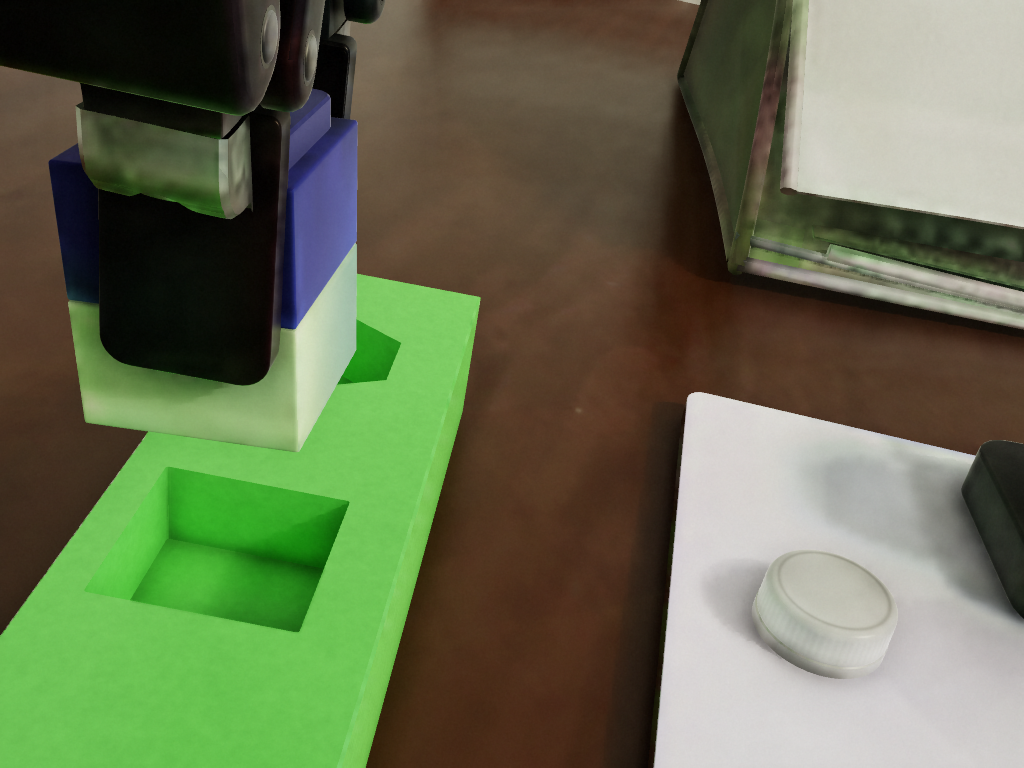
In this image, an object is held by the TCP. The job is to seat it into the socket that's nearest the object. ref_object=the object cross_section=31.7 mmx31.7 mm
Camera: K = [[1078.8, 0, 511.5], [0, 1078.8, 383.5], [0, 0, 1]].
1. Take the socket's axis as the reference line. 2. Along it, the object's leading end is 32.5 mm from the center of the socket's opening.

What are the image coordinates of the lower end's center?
x=230, y=384
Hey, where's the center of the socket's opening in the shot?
x=227, y=542
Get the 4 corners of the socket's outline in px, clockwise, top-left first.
x=166, y=466, x=350, y=501, x=299, y=632, x=83, y=591
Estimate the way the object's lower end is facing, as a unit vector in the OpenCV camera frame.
[-0.08, 0.86, 0.50]
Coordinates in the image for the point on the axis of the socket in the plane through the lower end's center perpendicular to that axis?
x=231, y=382
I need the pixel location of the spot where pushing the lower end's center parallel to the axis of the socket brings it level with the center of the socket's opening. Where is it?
x=226, y=545
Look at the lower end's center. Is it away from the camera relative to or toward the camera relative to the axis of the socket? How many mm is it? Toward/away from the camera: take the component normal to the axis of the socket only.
toward, 1 mm
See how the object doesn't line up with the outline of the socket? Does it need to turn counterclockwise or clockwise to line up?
counterclockwise
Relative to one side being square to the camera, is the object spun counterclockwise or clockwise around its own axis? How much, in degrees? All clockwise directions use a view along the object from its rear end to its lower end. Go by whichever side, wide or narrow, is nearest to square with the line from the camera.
clockwise, 22 degrees
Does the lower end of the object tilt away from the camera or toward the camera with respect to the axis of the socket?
toward
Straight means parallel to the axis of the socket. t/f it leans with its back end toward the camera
false
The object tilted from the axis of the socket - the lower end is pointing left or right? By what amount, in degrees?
right, 4 degrees
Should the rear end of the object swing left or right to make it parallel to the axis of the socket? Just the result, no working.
right
